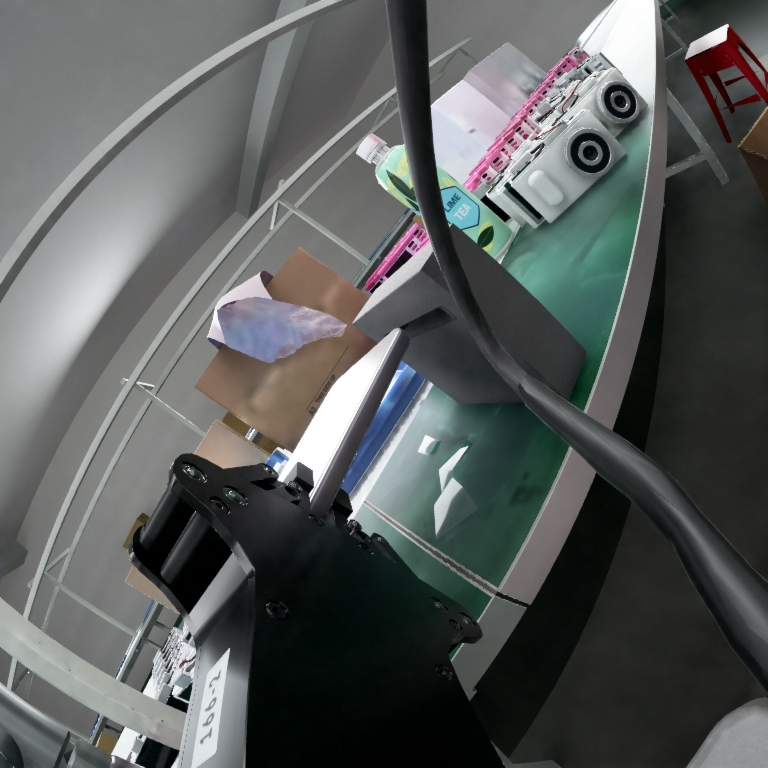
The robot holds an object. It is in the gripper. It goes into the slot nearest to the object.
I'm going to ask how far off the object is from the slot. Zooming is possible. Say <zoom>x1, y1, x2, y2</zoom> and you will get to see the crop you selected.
<zoom>270, 200, 530, 460</zoom>
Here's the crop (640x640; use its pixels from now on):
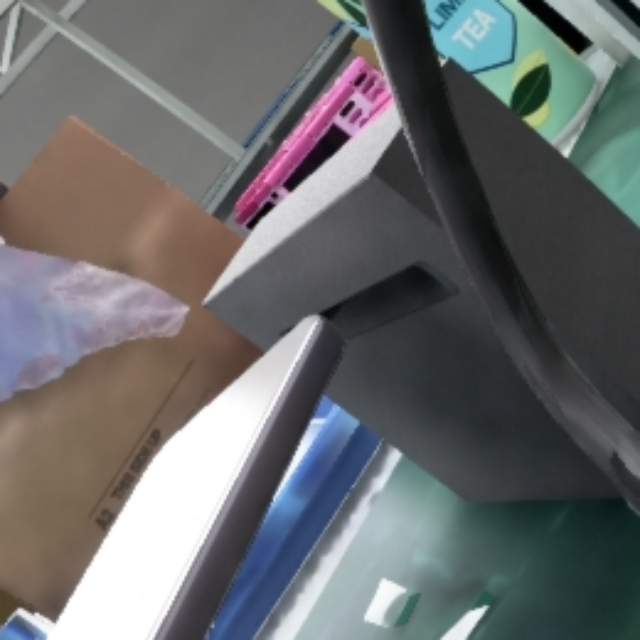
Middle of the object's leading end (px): [246, 393]
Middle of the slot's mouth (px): [354, 316]
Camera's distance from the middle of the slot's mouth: 22.0 cm
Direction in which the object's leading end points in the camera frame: [0.35, -0.71, 0.61]
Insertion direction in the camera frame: [0.51, -0.83, 0.24]

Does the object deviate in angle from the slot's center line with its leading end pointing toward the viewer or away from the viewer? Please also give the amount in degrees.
Away, 24.5°

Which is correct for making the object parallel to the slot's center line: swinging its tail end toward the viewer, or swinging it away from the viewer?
Away
